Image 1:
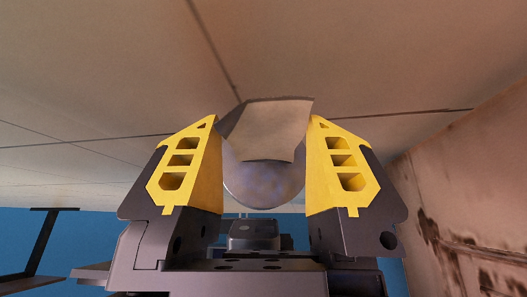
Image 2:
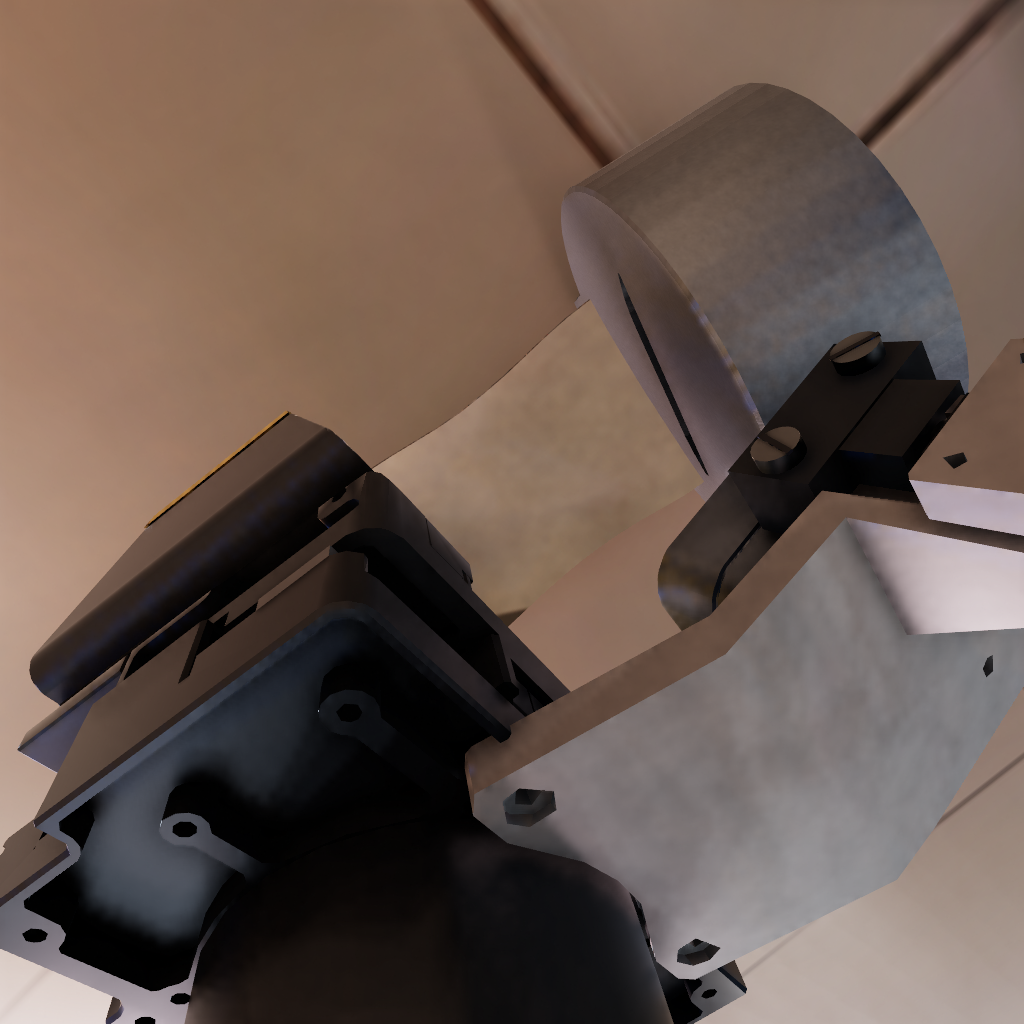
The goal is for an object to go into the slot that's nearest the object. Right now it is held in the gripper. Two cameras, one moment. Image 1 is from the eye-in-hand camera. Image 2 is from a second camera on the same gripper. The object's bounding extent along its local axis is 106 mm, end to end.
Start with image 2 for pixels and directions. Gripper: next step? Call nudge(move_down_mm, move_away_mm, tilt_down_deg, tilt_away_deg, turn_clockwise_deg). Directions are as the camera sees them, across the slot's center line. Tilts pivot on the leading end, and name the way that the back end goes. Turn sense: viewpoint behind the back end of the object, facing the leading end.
nudge(-1.2, 2.0, -5, -2, 0)
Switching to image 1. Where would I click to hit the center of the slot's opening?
[264, 159]
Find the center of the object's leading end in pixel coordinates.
[264, 160]
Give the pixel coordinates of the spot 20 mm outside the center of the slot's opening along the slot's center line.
[266, 153]
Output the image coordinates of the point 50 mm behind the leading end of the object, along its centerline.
[265, 141]
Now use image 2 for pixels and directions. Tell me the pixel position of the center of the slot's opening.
[662, 380]
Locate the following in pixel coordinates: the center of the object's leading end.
[650, 393]
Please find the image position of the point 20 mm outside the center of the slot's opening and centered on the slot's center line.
[591, 423]
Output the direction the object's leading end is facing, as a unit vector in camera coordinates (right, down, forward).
[0.81, -0.59, -0.08]
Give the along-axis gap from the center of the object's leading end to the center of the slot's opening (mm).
4.7 mm
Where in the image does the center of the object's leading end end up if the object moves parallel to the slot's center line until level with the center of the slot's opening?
[667, 383]
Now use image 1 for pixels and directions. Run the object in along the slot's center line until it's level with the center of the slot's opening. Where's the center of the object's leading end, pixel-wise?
[264, 161]
